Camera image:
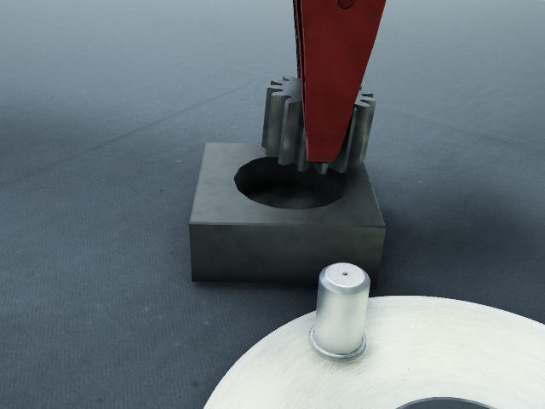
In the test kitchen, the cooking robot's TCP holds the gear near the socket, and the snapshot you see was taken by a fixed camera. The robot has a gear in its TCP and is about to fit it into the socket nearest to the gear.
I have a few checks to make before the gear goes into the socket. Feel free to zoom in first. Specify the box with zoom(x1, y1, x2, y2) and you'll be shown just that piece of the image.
zoom(140, 50, 410, 320)
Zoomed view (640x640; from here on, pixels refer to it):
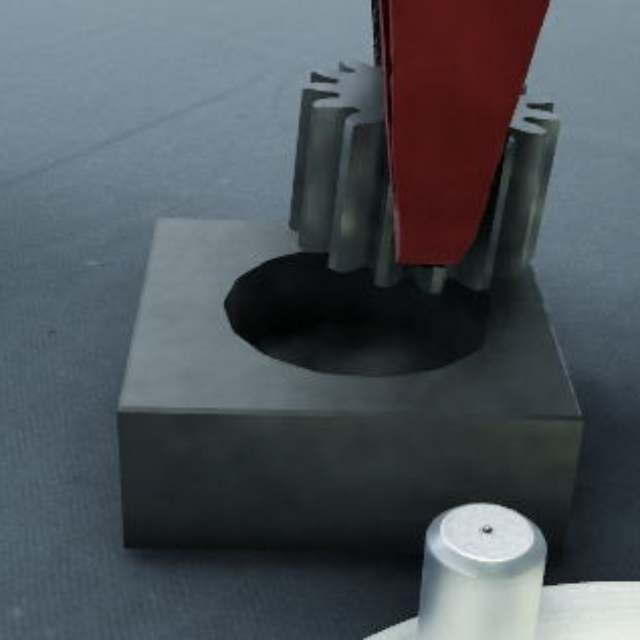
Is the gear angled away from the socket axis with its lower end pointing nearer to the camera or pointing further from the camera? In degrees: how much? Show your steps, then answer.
If it were straight, the gear would be seen about 65° from end-on
It's seen about 66° from end-on
Its top leans 66 - 65 = 1° further from the camera, so its lower end points nearer to the camera
Answer: nearer, 1 degree
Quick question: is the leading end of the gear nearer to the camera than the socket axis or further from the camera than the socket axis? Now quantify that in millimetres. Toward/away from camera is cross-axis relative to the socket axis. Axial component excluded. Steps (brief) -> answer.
Lower end at (410, 239), socket at (360, 306)
Gap along the axis ≈ 5.3 mm
Pushed straight in, it lands at (408, 267)
Its miss has a component of 42.4 px further from the camera
Scale that way ≈ 2.71 px/mm
Offset = 42.4 / 2.71 = 15.6 mm
Answer: further, 15.6 mm
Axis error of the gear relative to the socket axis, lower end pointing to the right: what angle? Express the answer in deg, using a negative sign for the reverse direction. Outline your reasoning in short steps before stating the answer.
Lower end at (410, 239)
10 mm back along its center line: (418, 186)
If it were straight, that would be at (414, 186)
The difference has a component of 4.0 px to the right
At about 5.93 px/mm, that's 4.0 / 5.93 = 0.7 mm
Its top leans asin(0.7 / 10) = 4° that way, so its lower end points to the left
Answer: -4
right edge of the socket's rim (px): (497, 315)
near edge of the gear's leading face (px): (409, 294)
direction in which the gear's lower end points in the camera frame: [-0.10, 0.86, 0.50]
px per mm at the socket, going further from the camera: 2.9
